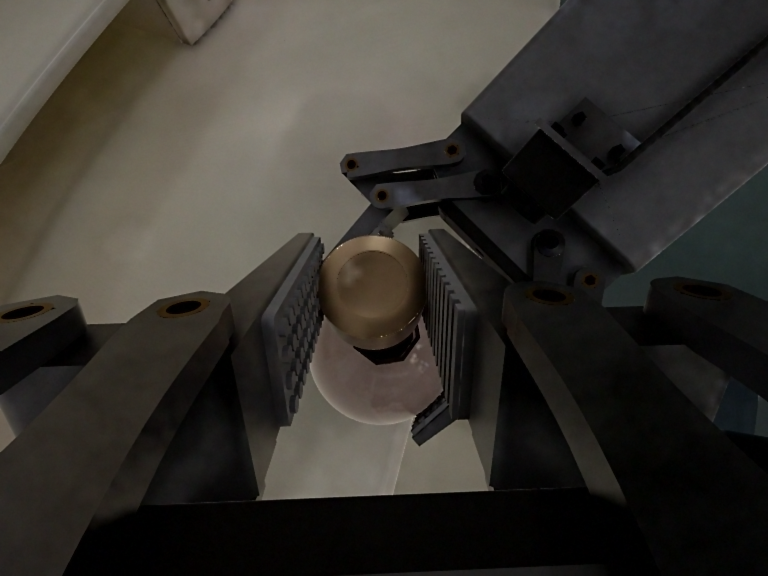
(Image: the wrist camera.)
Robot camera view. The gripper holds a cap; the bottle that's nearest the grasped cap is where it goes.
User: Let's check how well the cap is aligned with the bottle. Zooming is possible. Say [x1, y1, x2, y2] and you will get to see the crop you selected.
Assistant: [280, 180, 480, 380]
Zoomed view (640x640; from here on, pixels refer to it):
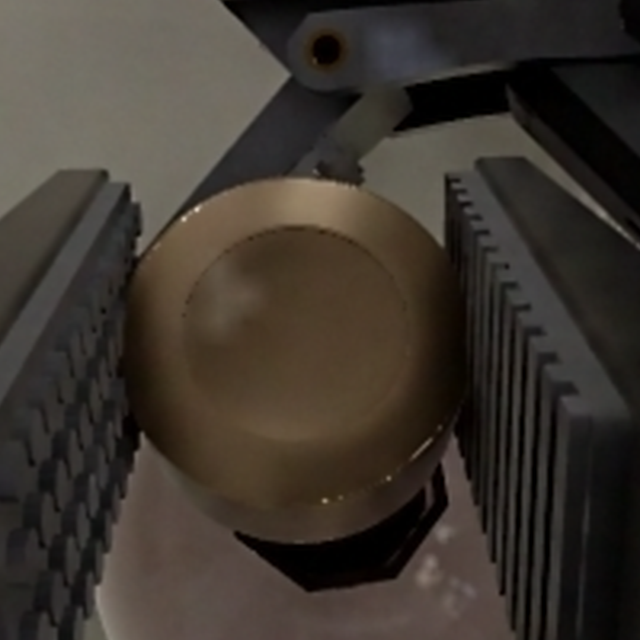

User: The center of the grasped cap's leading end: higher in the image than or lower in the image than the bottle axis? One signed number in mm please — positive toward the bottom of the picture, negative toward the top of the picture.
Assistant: -6.5

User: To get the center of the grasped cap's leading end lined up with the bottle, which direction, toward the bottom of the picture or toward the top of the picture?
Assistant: down

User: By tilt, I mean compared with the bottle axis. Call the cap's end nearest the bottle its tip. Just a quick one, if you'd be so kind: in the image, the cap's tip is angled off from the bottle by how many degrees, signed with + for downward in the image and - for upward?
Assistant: +8°

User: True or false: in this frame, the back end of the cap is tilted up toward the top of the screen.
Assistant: True
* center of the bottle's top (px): (336, 476)
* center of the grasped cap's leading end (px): (300, 388)
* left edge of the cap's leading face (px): (142, 388)
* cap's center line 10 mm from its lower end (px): (296, 350)
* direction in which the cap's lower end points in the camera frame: [0.00, 0.36, 0.93]
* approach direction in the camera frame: [-0.01, 0.22, 0.98]
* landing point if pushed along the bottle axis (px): (302, 413)
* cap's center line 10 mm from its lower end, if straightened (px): (297, 367)
